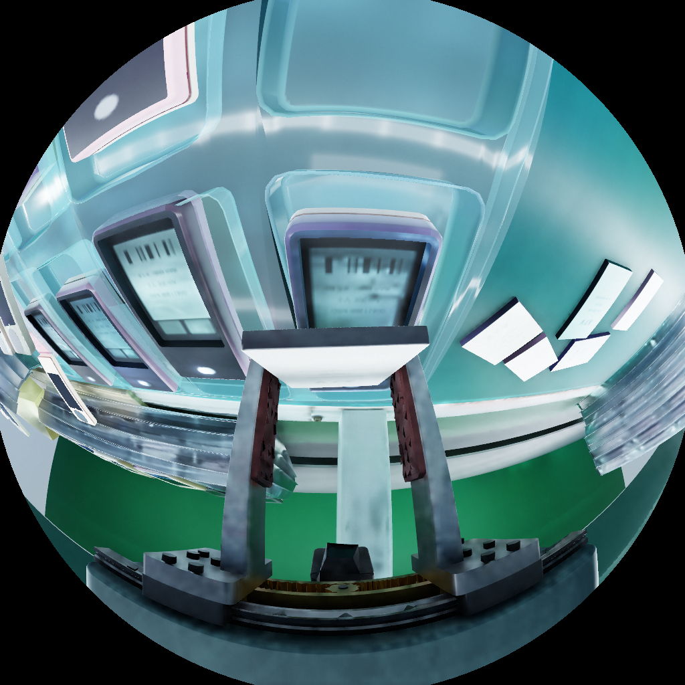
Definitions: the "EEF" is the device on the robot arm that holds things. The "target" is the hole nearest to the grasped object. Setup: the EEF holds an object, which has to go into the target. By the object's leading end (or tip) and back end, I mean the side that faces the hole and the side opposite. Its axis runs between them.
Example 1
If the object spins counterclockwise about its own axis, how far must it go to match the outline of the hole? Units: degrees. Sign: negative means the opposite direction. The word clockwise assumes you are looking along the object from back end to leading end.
0
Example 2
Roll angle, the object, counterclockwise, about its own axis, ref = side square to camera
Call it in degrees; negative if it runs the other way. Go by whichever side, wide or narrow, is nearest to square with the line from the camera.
-1
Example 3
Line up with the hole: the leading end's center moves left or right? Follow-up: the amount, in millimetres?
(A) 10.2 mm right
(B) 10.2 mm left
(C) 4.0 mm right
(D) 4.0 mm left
A
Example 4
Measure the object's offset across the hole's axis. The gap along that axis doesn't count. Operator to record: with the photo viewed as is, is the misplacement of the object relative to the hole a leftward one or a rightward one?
Leftward
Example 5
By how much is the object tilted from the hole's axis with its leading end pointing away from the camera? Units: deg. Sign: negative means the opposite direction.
-21
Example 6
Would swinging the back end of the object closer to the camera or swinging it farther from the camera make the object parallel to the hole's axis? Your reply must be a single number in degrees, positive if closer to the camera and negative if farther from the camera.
21
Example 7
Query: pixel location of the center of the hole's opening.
[359, 315]
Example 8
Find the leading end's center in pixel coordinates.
[334, 362]
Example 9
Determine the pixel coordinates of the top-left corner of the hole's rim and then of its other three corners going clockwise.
[296, 237], [433, 242], [395, 362], [311, 363]
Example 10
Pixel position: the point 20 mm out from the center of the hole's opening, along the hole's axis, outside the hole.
[363, 356]
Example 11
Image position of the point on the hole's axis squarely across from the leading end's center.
[364, 360]
